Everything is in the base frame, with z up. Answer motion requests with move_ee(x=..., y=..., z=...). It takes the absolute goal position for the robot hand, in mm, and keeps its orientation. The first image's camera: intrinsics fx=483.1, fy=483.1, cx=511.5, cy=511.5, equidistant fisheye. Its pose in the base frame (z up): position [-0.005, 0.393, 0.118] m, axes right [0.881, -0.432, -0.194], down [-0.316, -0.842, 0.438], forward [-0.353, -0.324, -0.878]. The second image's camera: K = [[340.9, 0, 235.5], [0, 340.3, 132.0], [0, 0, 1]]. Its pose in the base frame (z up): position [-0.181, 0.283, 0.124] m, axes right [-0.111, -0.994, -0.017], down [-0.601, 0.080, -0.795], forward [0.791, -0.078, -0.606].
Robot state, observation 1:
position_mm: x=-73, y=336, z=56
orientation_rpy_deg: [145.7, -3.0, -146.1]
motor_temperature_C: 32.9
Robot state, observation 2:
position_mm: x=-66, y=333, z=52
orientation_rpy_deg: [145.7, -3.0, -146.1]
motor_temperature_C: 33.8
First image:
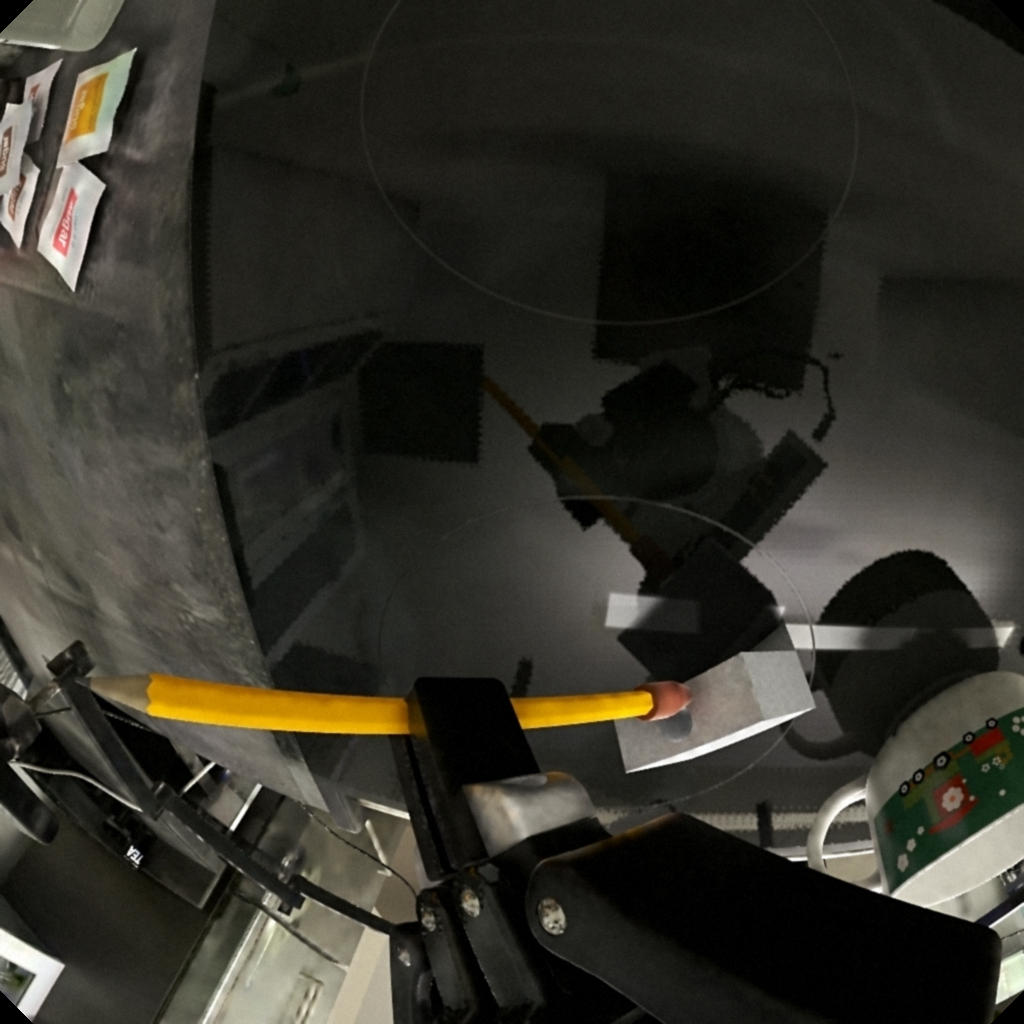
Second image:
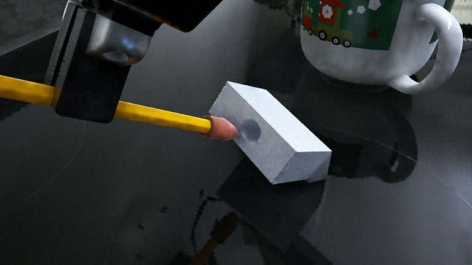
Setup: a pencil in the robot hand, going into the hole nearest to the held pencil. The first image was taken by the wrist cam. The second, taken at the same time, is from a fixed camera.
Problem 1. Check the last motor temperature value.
33.8 C

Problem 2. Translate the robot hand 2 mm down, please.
move_ee(x=-66, y=333, z=50)
